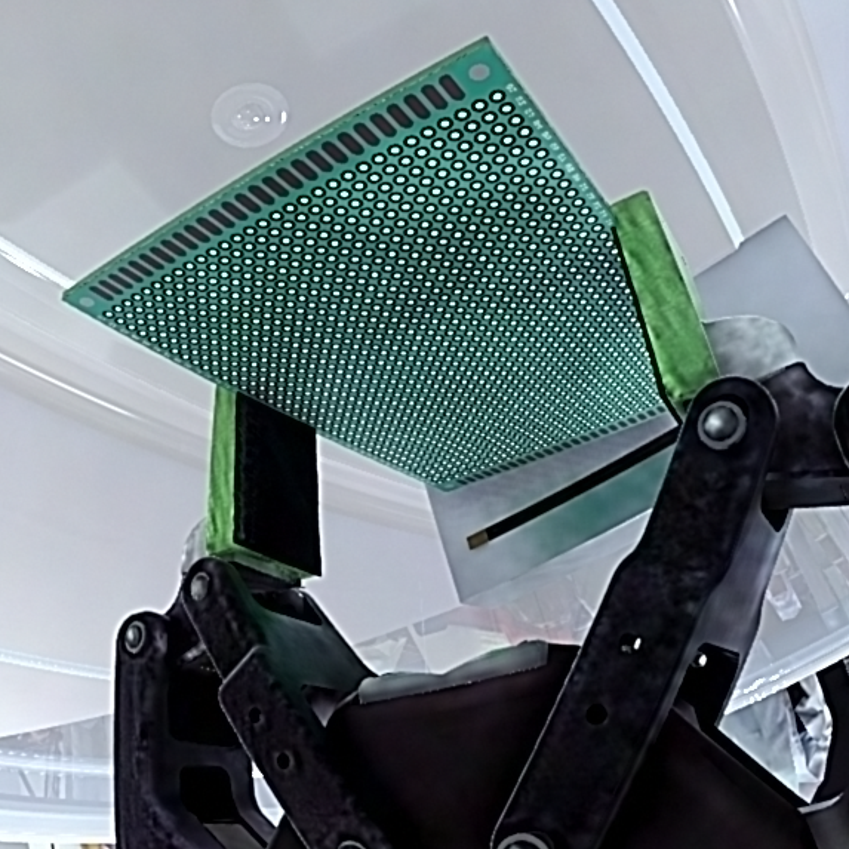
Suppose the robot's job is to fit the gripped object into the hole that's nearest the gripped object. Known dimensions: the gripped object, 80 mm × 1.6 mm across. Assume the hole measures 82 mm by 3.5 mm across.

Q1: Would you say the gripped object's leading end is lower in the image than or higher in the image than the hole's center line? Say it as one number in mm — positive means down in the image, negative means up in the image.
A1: -4.9
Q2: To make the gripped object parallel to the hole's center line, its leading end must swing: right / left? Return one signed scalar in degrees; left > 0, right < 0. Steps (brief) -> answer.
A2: Leading end at (580, 442)
50 mm back along its center line: (483, 374)
If it were straight, that would be at (480, 376)
The difference has a component of 3.0 px right
At about 4.46 px/mm, that's 3.0 / 4.46 = 0.7 mm
Its rear end leans asin(0.7 / 50) = 1° that way, so its leading end points left
Answer: -1
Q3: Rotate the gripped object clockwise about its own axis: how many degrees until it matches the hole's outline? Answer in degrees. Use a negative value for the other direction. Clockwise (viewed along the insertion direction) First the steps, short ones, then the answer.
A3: Across its leading end, its midline runs from (446, 489) to (729, 384)
Matched to the hole, that would run from (450, 510) to (719, 363)
So it's rolled about 9° clockwise
Answer: -9
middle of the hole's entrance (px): (618, 466)
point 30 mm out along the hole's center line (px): (571, 435)
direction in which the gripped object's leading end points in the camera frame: [0.46, 0.47, 0.75]
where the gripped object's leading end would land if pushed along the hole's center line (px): (595, 452)
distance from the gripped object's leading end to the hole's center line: 7.8 mm
